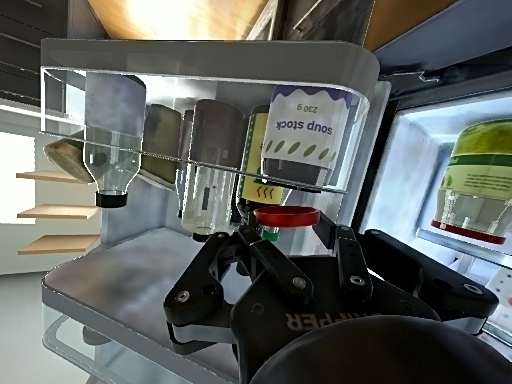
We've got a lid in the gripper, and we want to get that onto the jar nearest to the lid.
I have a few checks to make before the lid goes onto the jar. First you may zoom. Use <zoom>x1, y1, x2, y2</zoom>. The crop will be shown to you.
<zoom>230, 140, 340, 250</zoom>
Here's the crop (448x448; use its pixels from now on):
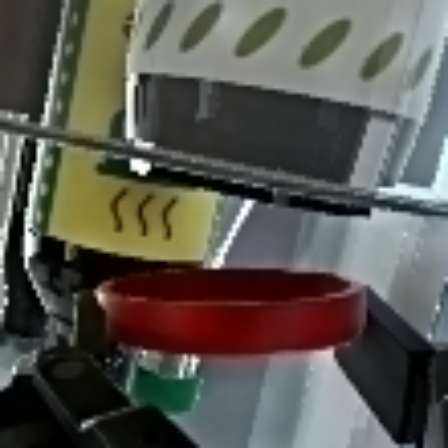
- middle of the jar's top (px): [247, 190]
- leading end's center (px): [225, 283]
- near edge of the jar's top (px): [244, 199]
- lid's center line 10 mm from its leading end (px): [226, 323]
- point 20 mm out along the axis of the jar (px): [228, 269]
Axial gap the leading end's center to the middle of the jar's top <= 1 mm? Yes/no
no
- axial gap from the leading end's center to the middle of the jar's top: 23.5 mm
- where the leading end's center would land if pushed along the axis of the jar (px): [247, 190]
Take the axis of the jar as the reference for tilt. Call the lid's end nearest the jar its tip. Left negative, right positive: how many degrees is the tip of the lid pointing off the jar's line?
-14.6°
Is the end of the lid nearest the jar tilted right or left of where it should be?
left
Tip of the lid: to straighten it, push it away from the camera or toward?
Toward
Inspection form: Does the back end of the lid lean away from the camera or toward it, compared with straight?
The back end leans 3.8° toward the camera.
